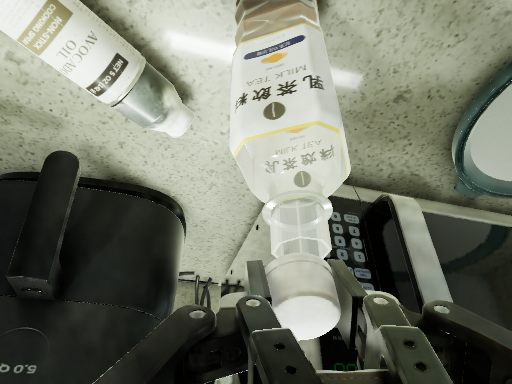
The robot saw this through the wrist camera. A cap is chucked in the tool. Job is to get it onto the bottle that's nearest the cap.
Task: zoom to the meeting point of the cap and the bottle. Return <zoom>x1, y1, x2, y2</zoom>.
<zoom>210, 200, 350, 340</zoom>
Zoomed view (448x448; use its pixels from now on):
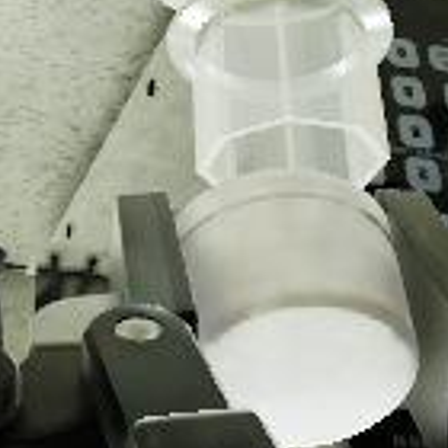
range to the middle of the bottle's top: 16.6 cm
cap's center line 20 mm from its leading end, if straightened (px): (287, 390)
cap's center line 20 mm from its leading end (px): (297, 369)
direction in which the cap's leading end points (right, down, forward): [-0.05, -0.59, 0.80]
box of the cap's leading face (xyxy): [162, 167, 389, 316]
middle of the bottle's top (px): (292, 165)
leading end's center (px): (275, 246)
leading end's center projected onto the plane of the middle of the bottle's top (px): (271, 192)
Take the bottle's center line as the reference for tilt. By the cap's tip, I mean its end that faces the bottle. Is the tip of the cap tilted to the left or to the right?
The tip is tilted to the left.
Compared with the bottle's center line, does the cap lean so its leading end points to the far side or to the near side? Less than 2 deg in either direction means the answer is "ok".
far side
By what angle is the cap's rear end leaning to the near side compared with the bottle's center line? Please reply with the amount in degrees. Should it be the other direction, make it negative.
16
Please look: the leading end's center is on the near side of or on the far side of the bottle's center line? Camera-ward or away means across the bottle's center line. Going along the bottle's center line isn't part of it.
far side
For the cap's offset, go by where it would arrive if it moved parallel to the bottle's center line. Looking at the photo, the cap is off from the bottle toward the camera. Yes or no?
No
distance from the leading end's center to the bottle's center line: 9 mm
